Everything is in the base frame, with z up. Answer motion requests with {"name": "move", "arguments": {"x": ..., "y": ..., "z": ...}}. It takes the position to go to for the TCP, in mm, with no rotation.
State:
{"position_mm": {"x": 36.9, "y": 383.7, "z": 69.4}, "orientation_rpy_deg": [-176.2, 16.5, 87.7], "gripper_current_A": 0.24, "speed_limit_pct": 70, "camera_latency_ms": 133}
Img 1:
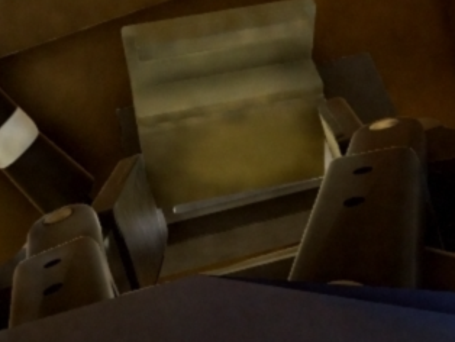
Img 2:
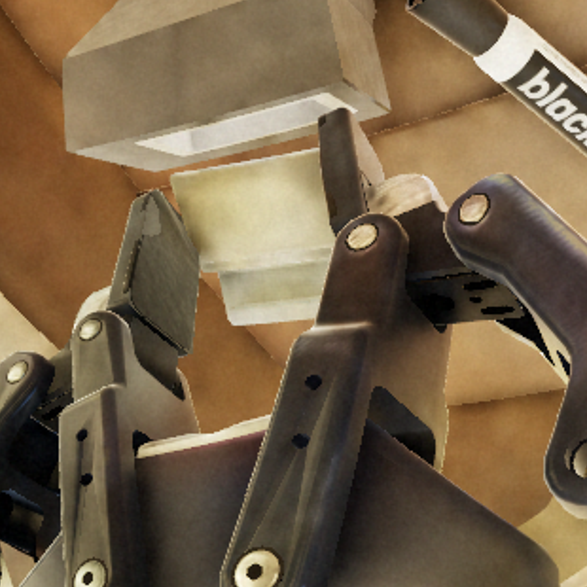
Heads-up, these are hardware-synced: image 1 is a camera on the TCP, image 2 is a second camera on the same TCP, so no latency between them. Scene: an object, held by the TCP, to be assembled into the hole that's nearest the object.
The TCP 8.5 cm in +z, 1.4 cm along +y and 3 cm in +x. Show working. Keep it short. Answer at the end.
Now at {"x": 36.9, "y": 383.7, "z": 69.4}
Move by {"x": 30.0, "y": 14.0, "z": 85.0}
x: 36.9 + 30.0 = 66.9
y: 383.7 + 14.0 = 397.7
z: 69.4 + 85.0 = 154.4
Answer: {"name": "move", "arguments": {"x": 66.9, "y": 397.7, "z": 154.4}}
